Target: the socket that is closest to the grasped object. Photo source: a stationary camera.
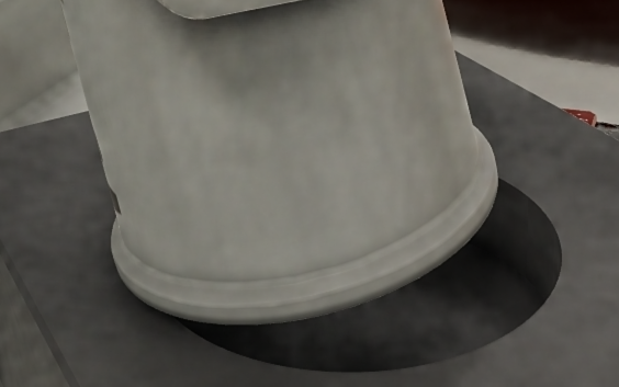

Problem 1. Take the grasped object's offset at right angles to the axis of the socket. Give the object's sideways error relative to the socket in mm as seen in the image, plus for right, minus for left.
-5.5 mm
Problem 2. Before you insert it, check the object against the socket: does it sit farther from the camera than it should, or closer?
Farther
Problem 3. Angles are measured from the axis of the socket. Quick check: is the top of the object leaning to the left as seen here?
Yes.
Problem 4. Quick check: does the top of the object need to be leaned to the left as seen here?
No.
